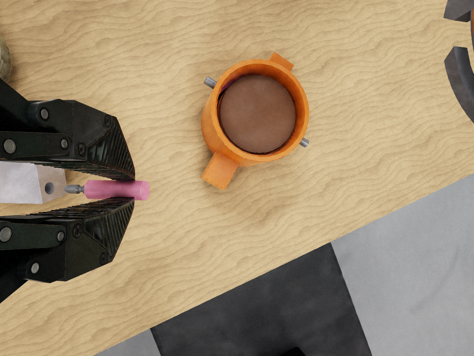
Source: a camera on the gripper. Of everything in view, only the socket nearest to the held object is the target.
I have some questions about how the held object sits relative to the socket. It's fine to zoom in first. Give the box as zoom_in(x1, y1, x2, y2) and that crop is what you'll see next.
zoom_in(20, 140, 120, 240)
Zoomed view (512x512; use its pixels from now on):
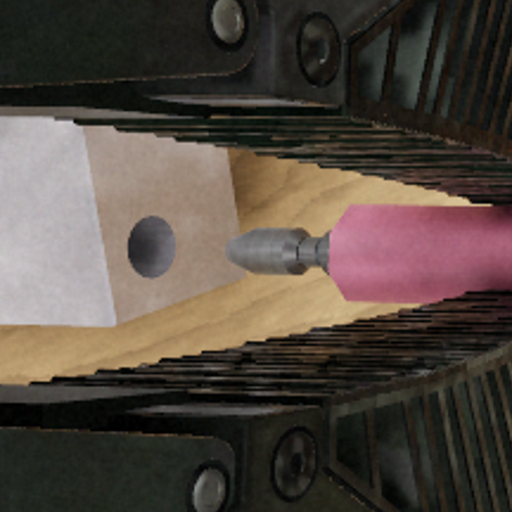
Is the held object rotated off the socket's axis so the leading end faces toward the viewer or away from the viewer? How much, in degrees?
0°
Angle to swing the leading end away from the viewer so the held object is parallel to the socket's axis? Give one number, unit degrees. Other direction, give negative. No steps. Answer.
0
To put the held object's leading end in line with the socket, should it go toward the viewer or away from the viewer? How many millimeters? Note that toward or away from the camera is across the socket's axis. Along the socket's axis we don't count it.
4 mm away
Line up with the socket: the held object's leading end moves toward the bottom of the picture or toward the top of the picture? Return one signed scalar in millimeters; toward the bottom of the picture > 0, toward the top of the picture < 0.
0
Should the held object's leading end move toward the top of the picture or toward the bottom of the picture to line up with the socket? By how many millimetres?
0 mm
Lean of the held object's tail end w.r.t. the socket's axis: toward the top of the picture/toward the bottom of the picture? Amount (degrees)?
1° down
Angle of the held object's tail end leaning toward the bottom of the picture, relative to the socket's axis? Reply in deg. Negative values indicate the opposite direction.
+1
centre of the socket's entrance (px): (152, 247)
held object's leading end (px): (232, 250)
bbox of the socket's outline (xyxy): [127, 215, 176, 278]
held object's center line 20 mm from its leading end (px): (373, 253)
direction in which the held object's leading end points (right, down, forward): [-0.98, -0.01, 0.19]
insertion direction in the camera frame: [-0.98, 0.00, 0.20]
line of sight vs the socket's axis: 48°
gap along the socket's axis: 15 mm
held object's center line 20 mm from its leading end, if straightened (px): (373, 251)
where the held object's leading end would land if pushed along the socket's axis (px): (129, 249)
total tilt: 1°
